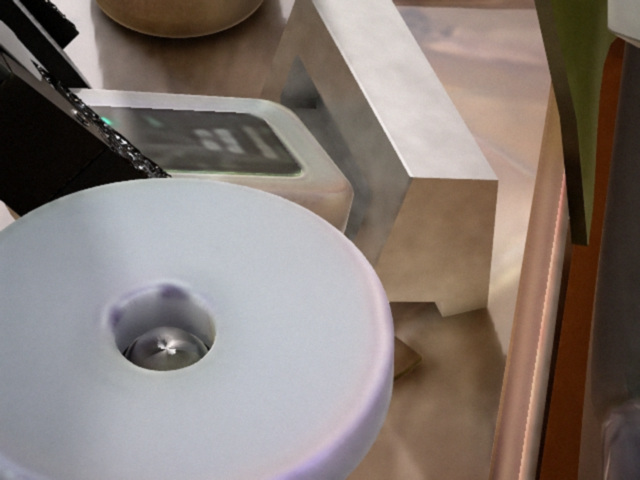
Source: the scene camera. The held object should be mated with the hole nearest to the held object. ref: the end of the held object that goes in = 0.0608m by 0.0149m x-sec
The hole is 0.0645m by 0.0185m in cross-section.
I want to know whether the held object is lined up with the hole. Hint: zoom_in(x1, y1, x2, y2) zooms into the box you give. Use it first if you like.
zoom_in(60, 0, 450, 390)
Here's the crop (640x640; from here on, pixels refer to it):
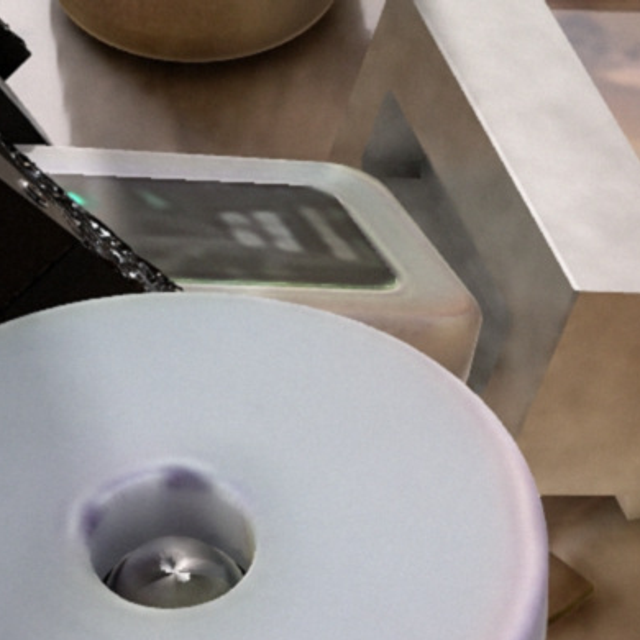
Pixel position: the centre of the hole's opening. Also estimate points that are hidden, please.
(432, 240)
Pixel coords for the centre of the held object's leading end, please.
(426, 276)
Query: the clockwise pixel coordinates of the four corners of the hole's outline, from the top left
(388, 84), (514, 319), (479, 403), (357, 167)
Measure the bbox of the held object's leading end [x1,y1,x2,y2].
[363, 174, 493, 385]
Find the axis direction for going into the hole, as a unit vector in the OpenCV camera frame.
[0.89, 0.02, 0.45]
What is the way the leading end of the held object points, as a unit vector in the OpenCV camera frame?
[0.90, 0.02, 0.44]
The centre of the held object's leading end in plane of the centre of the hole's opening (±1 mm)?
yes
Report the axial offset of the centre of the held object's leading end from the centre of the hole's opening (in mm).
0.5 mm
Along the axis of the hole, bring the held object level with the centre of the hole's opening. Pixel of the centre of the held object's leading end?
(429, 276)
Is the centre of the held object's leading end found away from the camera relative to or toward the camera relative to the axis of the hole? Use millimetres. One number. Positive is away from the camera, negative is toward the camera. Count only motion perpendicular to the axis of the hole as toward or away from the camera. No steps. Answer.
+0.8
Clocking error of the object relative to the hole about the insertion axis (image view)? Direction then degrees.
CCW 11 deg
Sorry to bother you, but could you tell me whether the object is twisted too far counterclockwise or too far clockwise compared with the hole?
Counterclockwise
